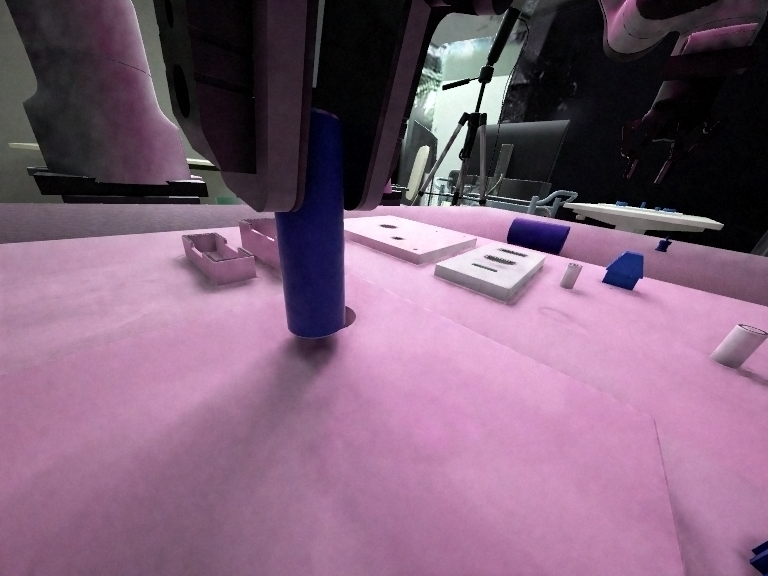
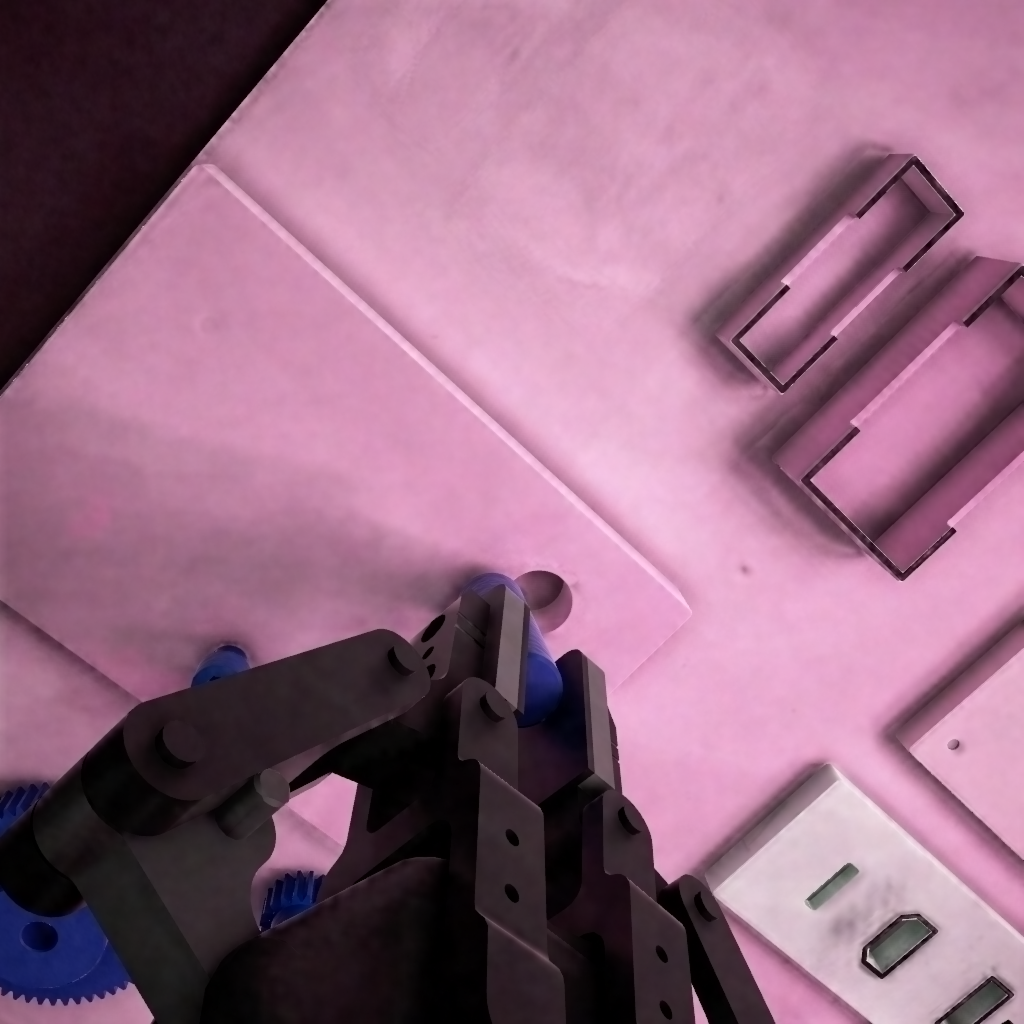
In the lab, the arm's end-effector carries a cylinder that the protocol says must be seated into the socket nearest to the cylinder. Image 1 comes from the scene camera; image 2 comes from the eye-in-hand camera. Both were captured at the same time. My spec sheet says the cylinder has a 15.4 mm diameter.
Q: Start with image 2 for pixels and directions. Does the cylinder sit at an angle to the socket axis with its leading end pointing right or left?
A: left
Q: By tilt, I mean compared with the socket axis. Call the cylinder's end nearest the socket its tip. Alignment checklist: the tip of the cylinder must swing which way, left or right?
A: right
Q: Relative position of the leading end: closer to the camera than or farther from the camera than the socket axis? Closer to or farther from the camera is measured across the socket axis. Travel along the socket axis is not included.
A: closer
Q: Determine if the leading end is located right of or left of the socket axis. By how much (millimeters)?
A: left, 10.9 mm
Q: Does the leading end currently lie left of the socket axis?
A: yes
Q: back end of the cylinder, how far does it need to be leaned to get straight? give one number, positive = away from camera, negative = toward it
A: +2°
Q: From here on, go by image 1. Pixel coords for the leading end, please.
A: (317,324)
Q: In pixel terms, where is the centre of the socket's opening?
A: (330,315)
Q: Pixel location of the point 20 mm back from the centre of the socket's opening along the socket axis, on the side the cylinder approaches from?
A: (331,257)
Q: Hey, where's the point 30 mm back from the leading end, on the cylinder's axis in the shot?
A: (310,212)
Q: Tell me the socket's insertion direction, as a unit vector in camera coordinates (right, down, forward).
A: [-0.10, 0.90, 0.42]
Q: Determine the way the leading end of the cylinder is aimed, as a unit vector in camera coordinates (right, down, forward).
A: [-0.05, 0.93, 0.37]
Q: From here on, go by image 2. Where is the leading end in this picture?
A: (490,603)
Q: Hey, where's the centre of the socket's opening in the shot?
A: (537,603)
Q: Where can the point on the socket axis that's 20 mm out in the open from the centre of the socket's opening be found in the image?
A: (547,639)
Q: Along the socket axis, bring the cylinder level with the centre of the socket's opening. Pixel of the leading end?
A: (489,596)
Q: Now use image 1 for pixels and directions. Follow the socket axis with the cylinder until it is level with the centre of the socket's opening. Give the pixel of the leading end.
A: (317,336)
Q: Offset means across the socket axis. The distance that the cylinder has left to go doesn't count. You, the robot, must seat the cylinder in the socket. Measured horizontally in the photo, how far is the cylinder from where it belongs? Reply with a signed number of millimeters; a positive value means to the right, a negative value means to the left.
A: -4.0 mm
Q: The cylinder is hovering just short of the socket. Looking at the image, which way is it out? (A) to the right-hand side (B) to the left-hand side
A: B
